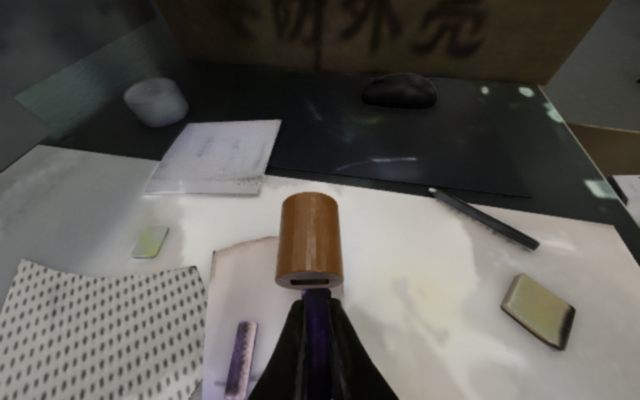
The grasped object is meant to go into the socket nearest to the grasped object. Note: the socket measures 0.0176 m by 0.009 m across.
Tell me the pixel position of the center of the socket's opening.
(309, 282)
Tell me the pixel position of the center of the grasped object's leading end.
(316, 288)
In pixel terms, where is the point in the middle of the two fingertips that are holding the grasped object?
(316, 309)
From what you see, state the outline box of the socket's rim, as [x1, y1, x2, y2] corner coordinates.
[289, 279, 329, 285]
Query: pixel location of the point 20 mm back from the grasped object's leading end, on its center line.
(317, 341)
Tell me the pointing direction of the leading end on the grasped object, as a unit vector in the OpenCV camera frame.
[-0.04, -0.94, 0.34]
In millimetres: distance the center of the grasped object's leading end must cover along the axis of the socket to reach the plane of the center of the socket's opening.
3.6 mm
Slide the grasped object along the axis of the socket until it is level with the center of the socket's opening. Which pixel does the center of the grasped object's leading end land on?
(315, 279)
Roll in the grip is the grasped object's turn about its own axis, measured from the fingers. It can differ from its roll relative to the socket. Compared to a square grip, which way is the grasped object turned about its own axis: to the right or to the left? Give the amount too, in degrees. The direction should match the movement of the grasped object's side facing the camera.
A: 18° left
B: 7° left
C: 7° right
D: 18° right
C
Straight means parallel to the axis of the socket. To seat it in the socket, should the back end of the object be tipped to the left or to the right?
left
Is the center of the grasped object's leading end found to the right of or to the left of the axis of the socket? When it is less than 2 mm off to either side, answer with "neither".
right
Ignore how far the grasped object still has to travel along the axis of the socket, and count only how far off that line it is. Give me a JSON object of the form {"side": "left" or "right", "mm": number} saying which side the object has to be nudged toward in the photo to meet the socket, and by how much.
{"side": "left", "mm": 2.8}
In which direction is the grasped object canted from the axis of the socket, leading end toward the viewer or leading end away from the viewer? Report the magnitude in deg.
16° toward
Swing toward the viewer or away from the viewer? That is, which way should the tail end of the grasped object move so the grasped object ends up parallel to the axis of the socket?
toward
